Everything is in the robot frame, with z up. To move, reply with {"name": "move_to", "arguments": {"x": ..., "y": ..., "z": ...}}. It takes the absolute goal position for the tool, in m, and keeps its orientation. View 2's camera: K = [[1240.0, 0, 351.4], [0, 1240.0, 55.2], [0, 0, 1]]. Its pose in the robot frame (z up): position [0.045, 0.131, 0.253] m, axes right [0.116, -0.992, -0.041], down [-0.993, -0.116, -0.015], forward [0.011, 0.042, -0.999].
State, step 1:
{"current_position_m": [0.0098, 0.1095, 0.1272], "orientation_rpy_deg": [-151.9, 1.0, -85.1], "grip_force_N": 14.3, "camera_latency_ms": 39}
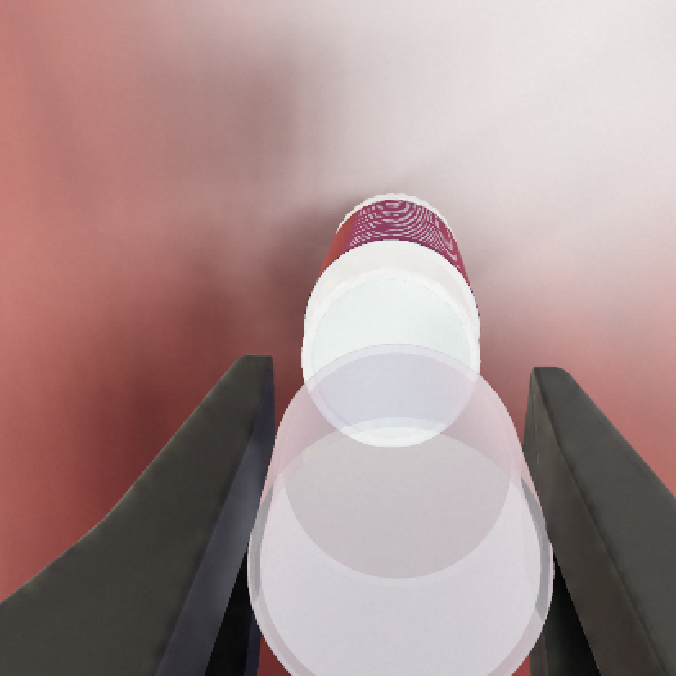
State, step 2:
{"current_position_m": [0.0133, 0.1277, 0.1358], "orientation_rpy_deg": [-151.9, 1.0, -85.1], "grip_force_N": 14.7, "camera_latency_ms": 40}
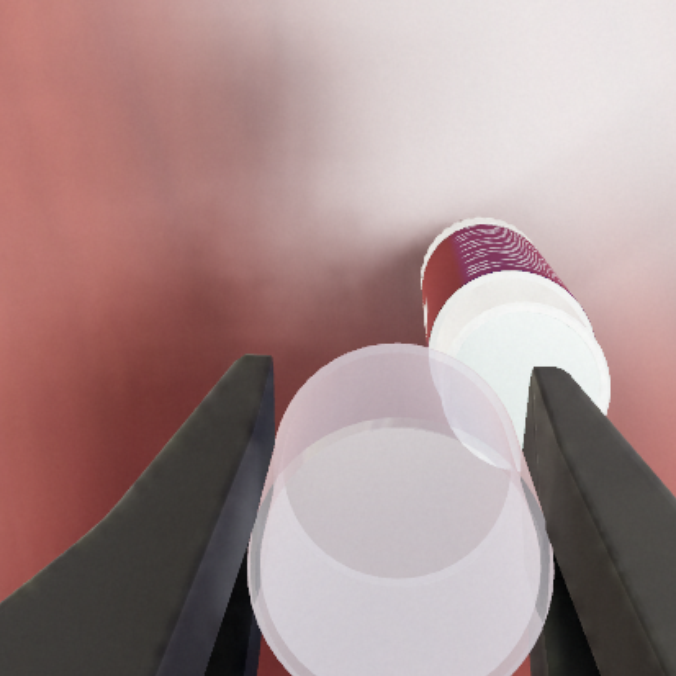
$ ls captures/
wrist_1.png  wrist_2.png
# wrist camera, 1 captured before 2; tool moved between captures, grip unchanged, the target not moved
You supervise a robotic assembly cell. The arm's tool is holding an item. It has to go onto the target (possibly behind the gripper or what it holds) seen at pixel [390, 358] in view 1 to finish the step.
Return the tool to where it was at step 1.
{"name": "move_to", "arguments": {"x": 0.0098, "y": 0.1095, "z": 0.1272}}
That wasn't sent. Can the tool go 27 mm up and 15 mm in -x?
{"name": "move_to", "arguments": {"x": -0.0017, "y": 0.1277, "z": 0.1628}}
